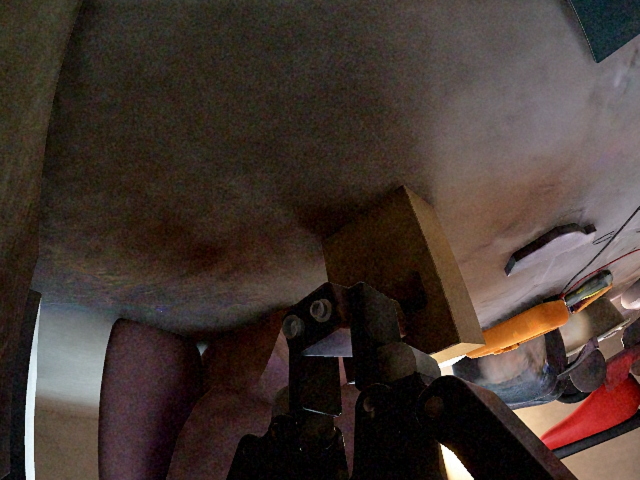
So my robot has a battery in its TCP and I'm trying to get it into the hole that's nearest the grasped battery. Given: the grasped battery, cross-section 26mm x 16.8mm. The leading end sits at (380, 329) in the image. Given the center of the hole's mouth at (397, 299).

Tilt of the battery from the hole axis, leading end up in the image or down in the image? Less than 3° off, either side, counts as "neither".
neither
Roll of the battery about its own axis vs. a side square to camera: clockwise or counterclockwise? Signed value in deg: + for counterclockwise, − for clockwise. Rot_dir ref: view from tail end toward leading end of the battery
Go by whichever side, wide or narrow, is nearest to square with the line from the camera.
34
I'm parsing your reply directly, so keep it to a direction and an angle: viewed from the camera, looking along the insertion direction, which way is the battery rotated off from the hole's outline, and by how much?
counterclockwise 8°
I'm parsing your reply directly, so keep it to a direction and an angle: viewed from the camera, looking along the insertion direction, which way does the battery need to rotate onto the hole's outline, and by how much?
clockwise 8°
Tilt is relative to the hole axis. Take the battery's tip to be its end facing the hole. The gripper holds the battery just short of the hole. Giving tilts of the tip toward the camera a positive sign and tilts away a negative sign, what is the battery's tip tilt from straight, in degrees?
-4°
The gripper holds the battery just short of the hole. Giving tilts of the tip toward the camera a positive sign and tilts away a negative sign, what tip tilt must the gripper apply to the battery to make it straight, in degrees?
+4°
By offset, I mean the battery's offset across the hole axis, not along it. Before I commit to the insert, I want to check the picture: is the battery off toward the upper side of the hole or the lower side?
It's off toward the lower side in the picture.
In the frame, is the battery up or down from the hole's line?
It's down from the line in the frame.
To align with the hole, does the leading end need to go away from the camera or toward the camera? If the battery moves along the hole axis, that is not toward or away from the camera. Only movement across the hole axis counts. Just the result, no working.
toward
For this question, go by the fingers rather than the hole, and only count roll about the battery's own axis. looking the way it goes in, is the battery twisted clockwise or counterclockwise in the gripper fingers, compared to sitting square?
counterclockwise
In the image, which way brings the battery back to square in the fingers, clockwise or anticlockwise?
clockwise
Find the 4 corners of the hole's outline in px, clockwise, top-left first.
(369, 293), (417, 267), (429, 305), (378, 329)
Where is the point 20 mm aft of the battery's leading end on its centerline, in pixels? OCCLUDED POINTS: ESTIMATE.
(353, 325)
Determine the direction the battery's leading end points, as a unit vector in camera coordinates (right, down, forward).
[0.67, 0.28, 0.69]
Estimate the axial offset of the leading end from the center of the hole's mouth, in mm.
2.3
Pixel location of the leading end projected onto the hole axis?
(394, 298)
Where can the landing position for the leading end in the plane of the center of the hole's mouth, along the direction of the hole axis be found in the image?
(383, 329)
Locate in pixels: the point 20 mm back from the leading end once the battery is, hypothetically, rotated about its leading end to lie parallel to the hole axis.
(351, 324)
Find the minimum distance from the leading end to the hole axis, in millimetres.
14.7
